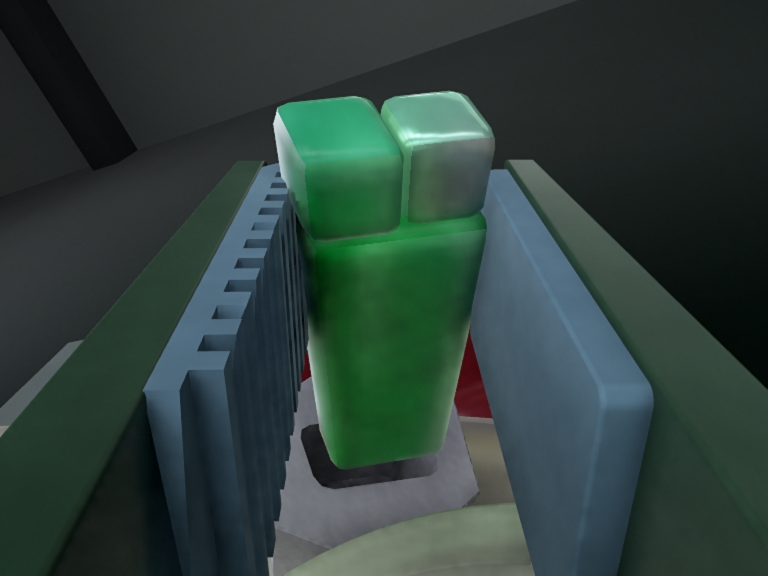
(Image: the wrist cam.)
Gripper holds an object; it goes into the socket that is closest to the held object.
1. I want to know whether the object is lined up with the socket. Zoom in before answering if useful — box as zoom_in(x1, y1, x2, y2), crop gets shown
zoom_in(170, 106, 640, 576)
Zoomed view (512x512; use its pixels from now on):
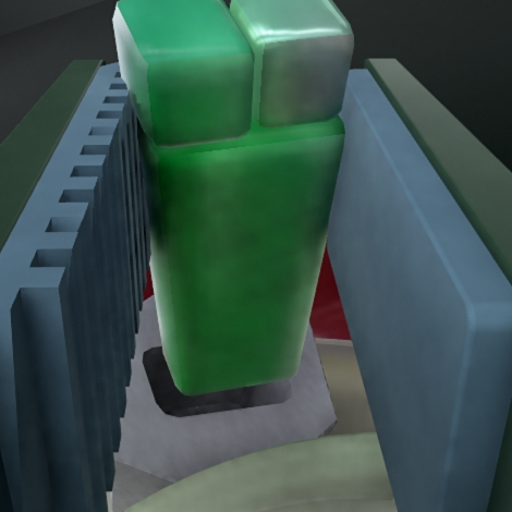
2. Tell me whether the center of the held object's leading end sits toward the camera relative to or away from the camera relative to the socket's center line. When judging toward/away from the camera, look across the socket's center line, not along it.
Away
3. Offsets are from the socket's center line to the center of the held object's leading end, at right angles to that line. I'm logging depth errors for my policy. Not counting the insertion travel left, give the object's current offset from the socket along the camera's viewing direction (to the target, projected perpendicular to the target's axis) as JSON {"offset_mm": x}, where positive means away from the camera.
{"offset_mm": 1.0}
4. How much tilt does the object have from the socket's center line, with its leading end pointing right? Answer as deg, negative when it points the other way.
5.7
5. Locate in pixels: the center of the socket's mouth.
(217, 374)
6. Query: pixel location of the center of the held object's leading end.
(229, 365)
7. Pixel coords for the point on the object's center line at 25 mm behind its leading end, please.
(234, 298)
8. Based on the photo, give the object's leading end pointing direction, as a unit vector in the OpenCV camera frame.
[-0.03, 0.59, 0.81]
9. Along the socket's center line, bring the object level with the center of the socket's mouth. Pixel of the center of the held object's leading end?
(227, 372)
